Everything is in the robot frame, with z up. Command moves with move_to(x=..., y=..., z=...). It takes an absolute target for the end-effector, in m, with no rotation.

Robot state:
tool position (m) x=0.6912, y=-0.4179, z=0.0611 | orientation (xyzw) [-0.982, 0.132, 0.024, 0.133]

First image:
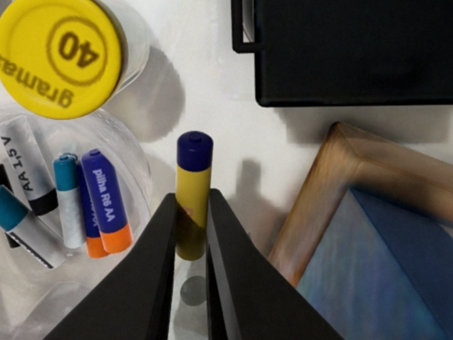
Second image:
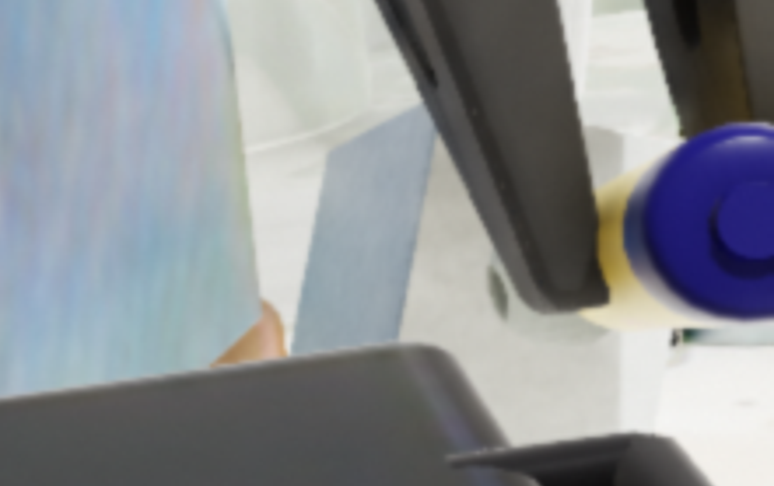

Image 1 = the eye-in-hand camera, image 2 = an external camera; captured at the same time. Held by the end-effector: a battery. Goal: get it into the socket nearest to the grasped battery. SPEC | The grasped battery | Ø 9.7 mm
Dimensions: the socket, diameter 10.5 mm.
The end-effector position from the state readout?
x=0.6912, y=-0.4179, z=0.0611

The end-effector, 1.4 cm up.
move_to(x=0.6912, y=-0.4179, z=0.0751)

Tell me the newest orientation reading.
[-0.982, 0.132, 0.024, 0.133]
